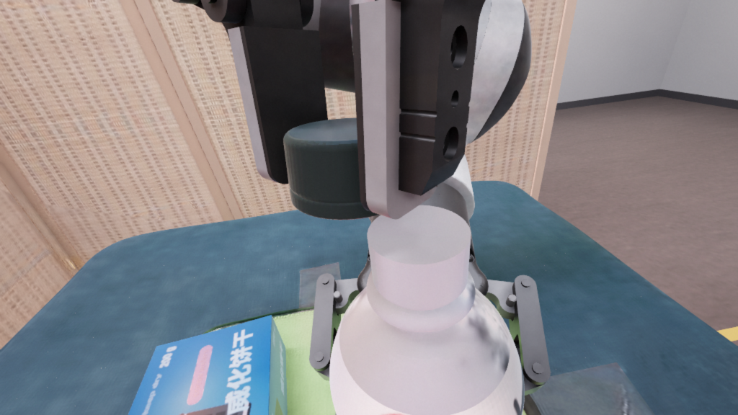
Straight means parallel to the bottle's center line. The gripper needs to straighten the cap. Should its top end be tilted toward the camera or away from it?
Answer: toward

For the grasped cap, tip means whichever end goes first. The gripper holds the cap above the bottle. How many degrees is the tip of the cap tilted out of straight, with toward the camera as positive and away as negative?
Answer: +4°

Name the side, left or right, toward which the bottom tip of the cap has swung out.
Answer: left

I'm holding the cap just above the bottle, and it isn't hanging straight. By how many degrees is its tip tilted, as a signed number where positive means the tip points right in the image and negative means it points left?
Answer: -3°

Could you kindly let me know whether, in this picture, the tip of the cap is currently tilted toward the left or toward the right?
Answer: The tip is tilted toward the left.

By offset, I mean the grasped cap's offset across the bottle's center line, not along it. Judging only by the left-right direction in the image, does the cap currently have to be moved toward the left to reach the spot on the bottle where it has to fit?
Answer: No

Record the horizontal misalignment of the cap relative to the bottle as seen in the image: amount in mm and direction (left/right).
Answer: 17 mm left

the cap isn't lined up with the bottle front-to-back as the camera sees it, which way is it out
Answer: back, away from the camera
